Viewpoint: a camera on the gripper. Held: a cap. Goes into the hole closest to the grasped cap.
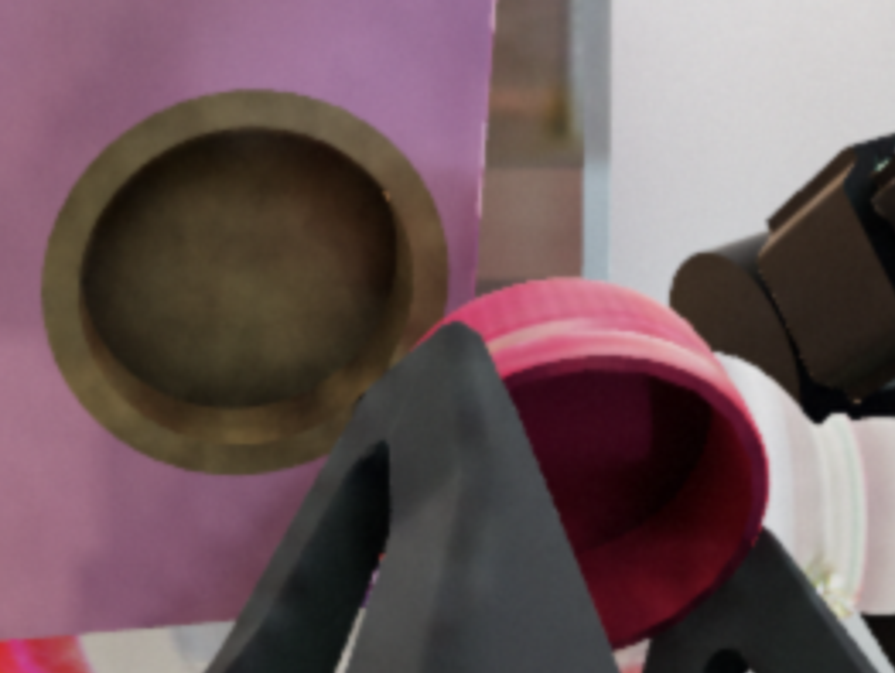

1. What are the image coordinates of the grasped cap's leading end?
(548, 423)
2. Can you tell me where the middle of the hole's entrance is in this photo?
(247, 292)
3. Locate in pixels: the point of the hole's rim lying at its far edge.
(317, 425)
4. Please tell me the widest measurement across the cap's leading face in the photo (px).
344 px
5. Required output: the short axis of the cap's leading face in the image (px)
275 px
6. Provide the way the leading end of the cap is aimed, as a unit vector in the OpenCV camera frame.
[-0.21, -0.60, 0.78]
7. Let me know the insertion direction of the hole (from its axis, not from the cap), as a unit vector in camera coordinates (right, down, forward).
[-0.32, -0.47, 0.82]
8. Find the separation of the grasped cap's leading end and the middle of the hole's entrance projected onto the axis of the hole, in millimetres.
27.6 mm
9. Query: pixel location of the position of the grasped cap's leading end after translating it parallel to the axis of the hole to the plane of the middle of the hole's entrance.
(485, 329)
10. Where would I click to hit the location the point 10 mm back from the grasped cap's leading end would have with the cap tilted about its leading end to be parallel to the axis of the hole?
(575, 465)
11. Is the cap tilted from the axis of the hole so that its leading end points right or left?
right
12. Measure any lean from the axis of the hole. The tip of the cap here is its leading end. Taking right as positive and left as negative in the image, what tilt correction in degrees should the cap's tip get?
-9°
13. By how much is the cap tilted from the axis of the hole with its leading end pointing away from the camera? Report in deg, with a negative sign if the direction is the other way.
-5
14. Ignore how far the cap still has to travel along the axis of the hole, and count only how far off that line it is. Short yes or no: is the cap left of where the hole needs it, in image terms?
No
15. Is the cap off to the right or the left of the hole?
It's off to the right.
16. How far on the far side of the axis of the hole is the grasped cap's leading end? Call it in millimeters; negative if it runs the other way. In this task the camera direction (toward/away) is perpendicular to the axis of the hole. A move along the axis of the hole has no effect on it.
19.2
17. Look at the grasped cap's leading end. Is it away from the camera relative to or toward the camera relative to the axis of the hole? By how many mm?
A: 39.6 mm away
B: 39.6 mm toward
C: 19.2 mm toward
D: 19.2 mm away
D
